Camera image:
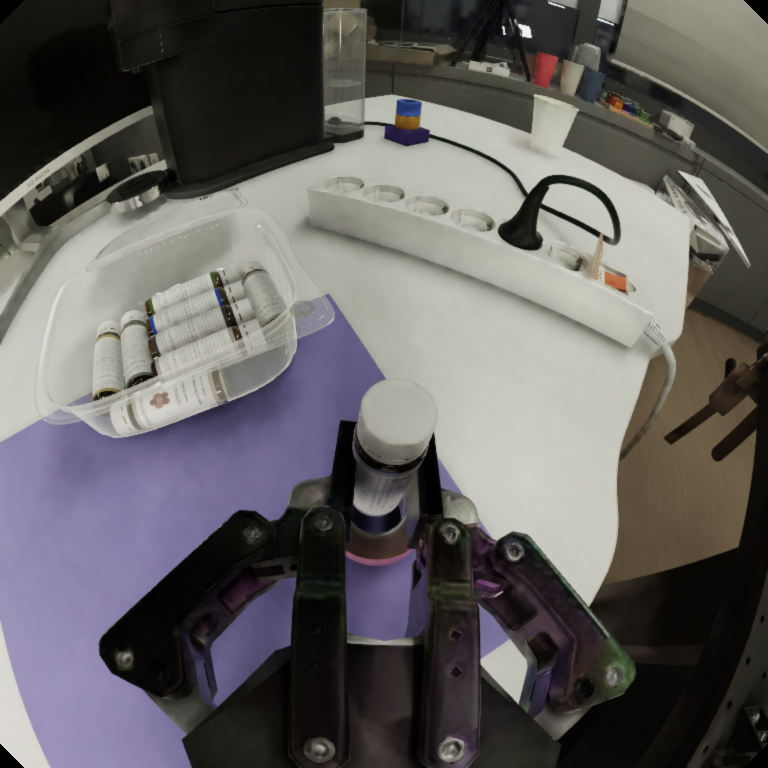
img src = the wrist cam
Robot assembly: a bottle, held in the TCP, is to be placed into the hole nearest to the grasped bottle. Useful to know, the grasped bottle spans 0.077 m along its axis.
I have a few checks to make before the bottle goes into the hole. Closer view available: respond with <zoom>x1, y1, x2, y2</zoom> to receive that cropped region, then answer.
<zoom>300, 400, 480, 580</zoom>
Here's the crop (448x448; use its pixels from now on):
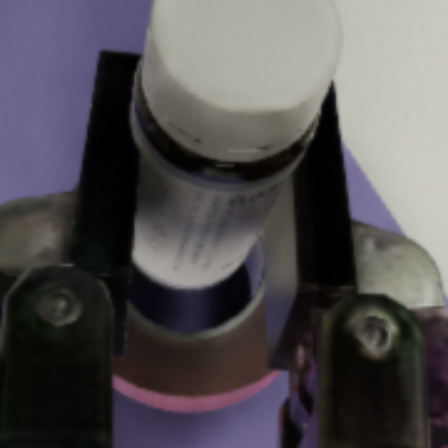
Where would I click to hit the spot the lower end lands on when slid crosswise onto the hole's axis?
(192, 257)
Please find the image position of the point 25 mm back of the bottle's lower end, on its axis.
(199, 186)
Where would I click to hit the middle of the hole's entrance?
(191, 261)
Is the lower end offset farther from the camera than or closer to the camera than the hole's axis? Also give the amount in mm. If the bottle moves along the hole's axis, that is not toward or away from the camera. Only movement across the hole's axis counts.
4.8 mm farther
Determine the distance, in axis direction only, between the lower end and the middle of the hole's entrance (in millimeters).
2.4
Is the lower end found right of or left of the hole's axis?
left
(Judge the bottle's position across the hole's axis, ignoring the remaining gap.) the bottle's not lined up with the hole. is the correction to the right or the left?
to the right
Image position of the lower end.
(185, 232)
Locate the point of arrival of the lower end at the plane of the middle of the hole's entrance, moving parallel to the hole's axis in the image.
(185, 235)
